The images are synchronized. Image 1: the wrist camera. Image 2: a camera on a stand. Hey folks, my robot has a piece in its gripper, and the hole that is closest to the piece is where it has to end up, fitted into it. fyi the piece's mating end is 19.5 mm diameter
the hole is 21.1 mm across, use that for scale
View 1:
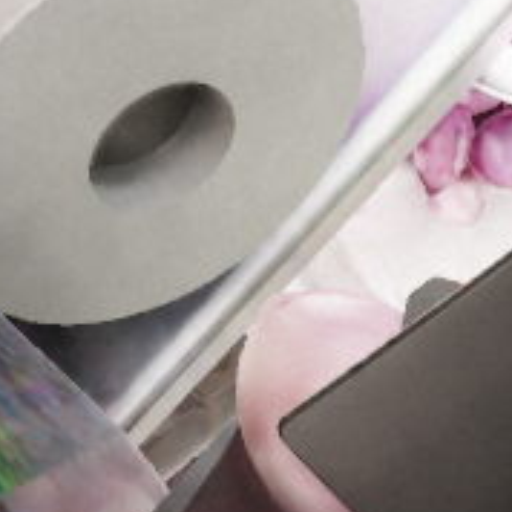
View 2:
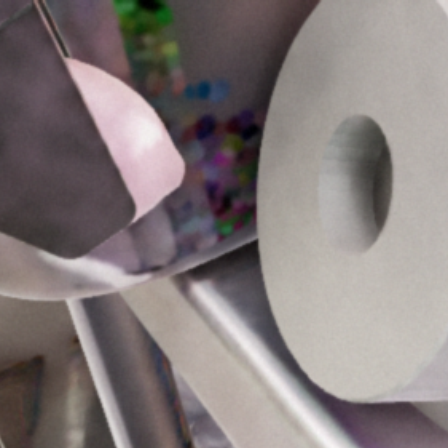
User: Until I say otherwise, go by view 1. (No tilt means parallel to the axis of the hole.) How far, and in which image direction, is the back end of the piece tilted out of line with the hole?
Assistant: 1.6° to the left

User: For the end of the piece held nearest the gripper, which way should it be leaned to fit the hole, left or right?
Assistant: right

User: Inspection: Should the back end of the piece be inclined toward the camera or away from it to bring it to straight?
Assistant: The back end should be inclined 7.0° away from the camera.

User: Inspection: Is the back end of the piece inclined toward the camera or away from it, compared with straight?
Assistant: The back end is inclined 7.0° toward the camera.

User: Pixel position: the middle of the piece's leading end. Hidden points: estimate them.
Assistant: [275, 303]

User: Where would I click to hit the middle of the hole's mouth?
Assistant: [163, 150]

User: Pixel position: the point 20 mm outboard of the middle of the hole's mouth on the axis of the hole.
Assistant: [241, 254]

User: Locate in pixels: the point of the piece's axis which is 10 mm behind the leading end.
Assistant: [318, 363]

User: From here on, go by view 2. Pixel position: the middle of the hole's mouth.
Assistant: [353, 185]

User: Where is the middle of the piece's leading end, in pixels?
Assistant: [180, 173]

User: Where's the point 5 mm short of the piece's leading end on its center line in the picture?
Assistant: [147, 166]

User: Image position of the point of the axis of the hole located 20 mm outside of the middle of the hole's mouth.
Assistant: [232, 177]

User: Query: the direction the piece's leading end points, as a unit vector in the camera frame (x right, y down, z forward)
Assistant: [0.82, 0.13, 0.56]

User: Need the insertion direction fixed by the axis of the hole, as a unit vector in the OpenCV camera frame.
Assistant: [0.86, 0.02, 0.51]

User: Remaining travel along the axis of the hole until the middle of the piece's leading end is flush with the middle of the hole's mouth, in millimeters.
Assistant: 28 mm

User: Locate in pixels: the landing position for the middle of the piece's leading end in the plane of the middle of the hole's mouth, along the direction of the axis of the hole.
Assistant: [352, 185]

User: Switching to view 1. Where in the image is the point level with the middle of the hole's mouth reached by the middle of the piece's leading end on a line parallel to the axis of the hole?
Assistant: [162, 152]
